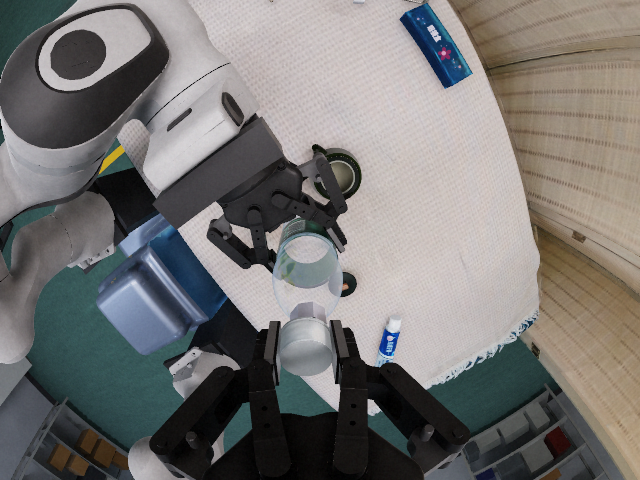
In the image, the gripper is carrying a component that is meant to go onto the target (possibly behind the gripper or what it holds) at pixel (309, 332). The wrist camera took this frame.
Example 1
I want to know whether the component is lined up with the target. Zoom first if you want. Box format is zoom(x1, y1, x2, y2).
zoom(250, 270, 350, 370)
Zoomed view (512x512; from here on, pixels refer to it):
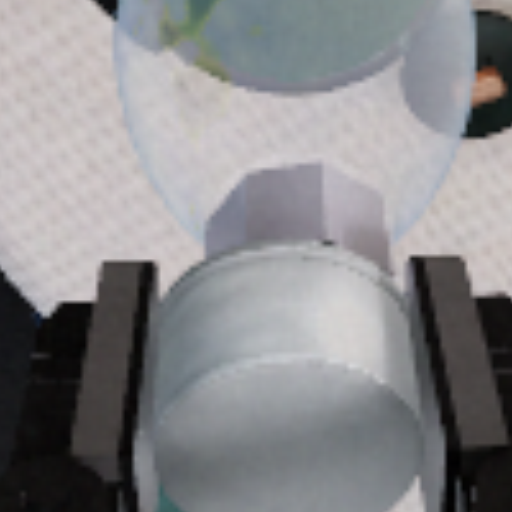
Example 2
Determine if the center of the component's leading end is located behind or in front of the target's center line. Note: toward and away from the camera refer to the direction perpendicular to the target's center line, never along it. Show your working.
Leading end at (284, 342), target at (303, 318)
Gap along the axis ≈ 6.5 mm
Pushed straight on, it lands at (283, 310)
Its miss has a component of 8.7 px toward the viewer
Scale that way ≈ 5.75 px/mm
Offset = 8.7 / 5.75 = 1.5 mm
Answer: In front
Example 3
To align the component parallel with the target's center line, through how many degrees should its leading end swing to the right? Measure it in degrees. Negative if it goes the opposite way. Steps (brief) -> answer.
Leading end at (284, 342)
20 mm back along its center line: (288, 452)
If it were straight, that would be at (286, 451)
The difference has a component of 1.4 px to the right
At about 8.59 px/mm, that's 1.4 / 8.59 = 0.2 mm
Its back end leans asin(0.2 / 20) = 1° that way, so its leading end points to the left
Answer: 1
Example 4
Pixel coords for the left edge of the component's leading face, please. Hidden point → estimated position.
(150, 344)
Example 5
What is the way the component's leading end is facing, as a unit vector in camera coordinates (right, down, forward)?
[-0.06, -0.37, 0.93]
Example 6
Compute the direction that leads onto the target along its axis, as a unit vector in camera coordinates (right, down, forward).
[-0.06, -0.36, 0.93]
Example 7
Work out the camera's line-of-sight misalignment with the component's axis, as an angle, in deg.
41
